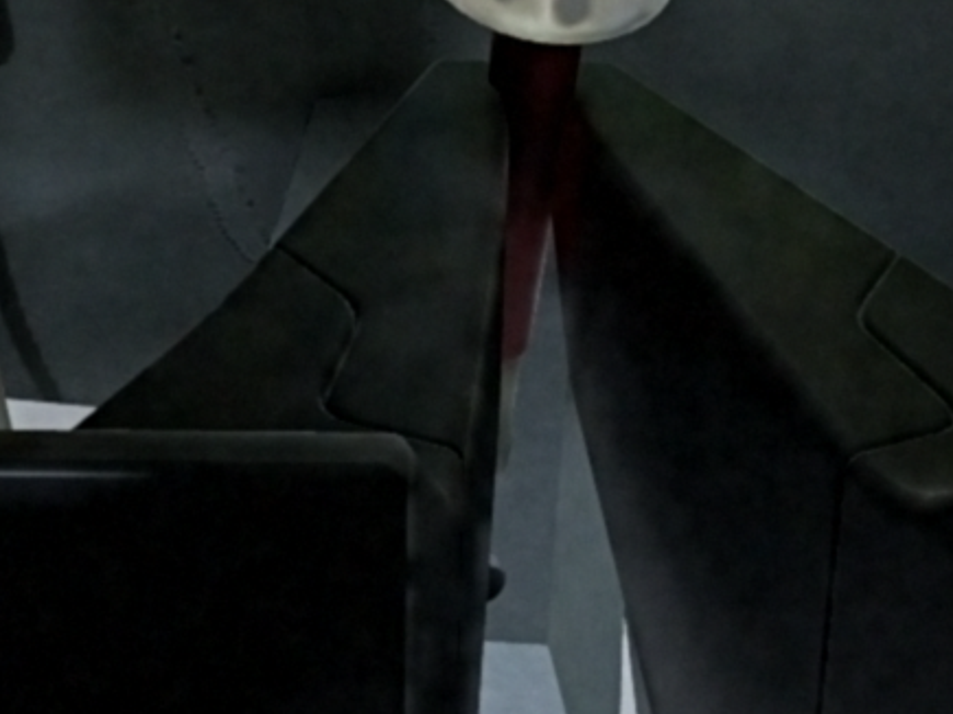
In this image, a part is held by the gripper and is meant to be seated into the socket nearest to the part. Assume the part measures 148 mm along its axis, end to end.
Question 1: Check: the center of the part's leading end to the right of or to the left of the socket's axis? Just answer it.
Right

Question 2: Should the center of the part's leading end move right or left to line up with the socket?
Left

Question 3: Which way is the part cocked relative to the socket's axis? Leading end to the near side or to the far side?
Far side

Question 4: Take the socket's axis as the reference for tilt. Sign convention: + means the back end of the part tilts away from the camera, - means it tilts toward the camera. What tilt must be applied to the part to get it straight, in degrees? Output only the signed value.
+14

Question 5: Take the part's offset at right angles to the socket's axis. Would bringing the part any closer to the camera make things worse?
Yes

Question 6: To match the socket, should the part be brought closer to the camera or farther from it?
Farther

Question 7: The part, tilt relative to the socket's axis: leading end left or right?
Left

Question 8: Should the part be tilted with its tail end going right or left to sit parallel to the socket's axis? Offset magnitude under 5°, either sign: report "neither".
Left

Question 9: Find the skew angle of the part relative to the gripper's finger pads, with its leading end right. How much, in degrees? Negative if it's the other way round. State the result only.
-1

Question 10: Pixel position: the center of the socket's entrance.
[473, 576]

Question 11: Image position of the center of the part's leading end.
[484, 478]

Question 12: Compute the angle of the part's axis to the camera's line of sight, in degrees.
25°

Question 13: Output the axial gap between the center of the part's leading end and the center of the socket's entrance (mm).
14 mm

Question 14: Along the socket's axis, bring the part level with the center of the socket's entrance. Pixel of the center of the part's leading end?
[510, 572]
